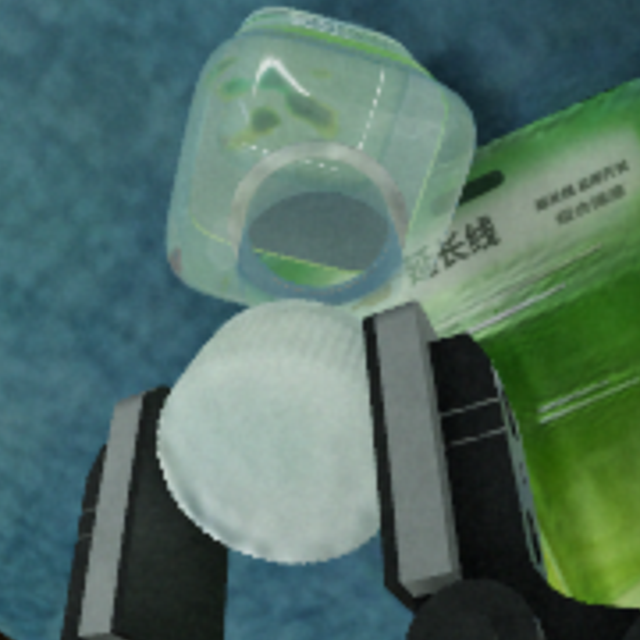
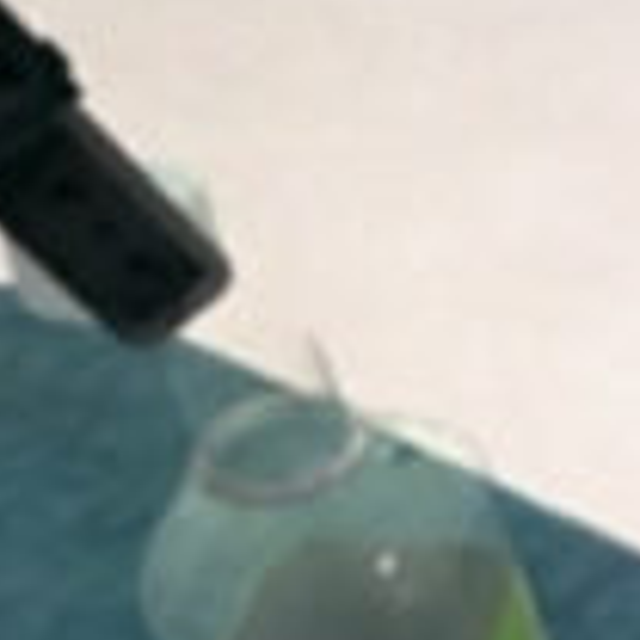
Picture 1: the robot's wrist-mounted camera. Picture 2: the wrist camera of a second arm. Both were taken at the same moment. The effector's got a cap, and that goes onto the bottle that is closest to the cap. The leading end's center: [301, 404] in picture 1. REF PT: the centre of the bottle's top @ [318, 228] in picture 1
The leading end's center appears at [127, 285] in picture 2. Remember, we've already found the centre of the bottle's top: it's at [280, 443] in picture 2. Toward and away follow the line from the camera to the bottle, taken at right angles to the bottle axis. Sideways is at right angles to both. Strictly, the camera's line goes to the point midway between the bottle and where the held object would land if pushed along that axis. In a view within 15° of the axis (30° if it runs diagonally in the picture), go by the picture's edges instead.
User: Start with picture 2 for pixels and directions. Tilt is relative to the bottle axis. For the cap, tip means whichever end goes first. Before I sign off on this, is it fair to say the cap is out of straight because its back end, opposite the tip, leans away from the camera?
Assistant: Yes

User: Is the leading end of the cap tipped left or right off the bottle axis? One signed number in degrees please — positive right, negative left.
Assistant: -8

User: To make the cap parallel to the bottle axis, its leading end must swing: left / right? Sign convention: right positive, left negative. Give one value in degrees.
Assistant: 8
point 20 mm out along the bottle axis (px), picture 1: [320, 273]
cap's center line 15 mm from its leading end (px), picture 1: [278, 458]
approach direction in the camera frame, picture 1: [0.04, -0.59, 0.81]
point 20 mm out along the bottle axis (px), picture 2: [241, 358]
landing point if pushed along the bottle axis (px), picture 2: [205, 446]
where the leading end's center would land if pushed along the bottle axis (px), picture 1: [302, 295]
